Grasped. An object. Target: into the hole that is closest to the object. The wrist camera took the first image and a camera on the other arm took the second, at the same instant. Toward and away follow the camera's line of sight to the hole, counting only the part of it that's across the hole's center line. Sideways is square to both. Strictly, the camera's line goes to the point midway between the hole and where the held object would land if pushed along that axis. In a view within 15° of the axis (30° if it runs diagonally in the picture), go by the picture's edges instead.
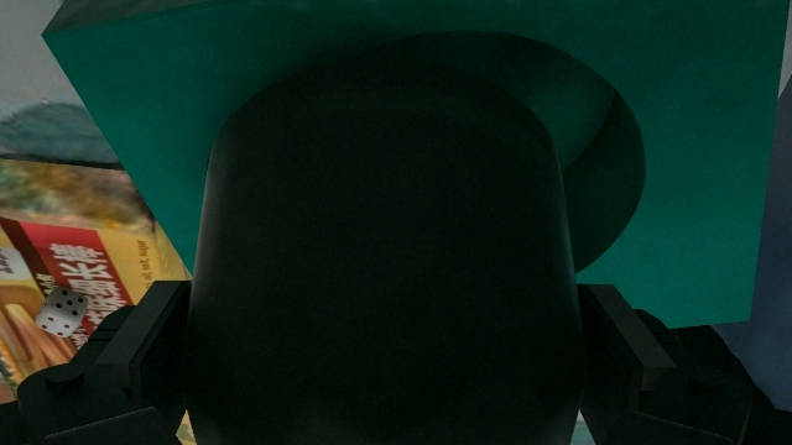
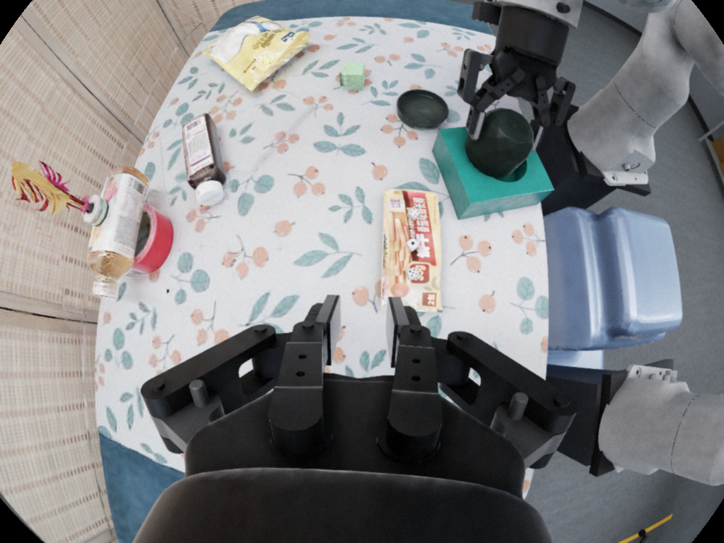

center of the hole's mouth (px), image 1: (458, 190)
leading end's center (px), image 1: (384, 197)
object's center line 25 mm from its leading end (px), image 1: (384, 292)
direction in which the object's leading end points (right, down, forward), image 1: [-0.01, -0.77, 0.64]
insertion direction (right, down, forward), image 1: [0.04, -0.70, 0.71]
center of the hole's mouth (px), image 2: (501, 156)
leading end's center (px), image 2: (491, 152)
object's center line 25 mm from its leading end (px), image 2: (499, 143)
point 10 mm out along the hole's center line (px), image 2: (503, 152)
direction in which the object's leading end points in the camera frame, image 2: [-0.04, 0.11, 0.99]
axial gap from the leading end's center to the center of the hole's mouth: 4.9 mm
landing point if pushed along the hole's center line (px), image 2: (490, 154)
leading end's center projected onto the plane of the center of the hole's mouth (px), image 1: (385, 182)

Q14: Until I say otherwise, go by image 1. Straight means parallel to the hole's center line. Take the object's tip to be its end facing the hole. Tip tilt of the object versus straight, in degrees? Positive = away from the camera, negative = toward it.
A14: -5.9°

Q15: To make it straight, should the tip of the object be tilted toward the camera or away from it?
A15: The tip should be tilted 5.9° away from the camera.

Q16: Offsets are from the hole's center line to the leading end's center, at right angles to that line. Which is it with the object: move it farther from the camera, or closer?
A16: Move it farther from the camera, 1.6 mm.

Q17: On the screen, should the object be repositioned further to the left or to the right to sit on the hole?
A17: It should be repositioned further to the right.
